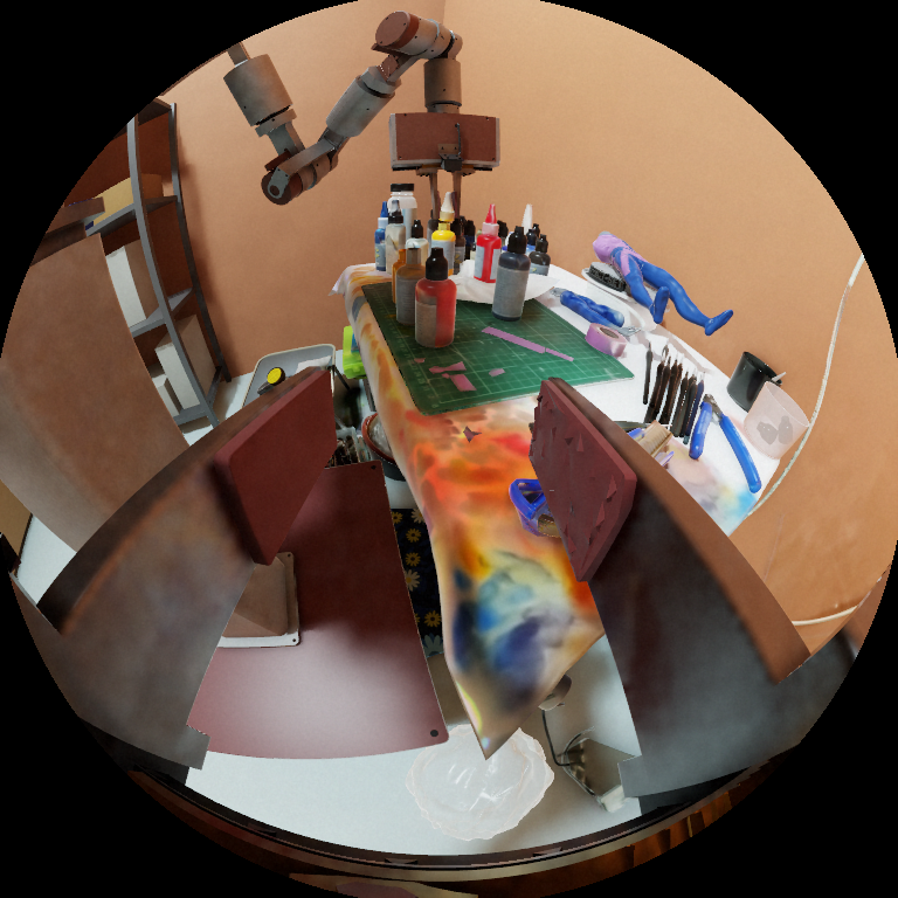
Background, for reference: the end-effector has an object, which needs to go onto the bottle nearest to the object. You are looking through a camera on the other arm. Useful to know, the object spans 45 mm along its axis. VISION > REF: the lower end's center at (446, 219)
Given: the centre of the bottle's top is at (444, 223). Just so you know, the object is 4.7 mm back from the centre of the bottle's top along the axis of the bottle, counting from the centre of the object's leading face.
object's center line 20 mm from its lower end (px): (447, 207)
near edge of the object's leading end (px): (446, 221)
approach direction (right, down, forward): [-0.06, 0.68, 0.73]
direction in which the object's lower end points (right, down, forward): [-0.09, 0.55, 0.83]
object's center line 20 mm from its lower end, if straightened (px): (446, 207)
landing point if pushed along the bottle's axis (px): (446, 222)
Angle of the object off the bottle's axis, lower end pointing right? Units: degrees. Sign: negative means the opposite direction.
-2
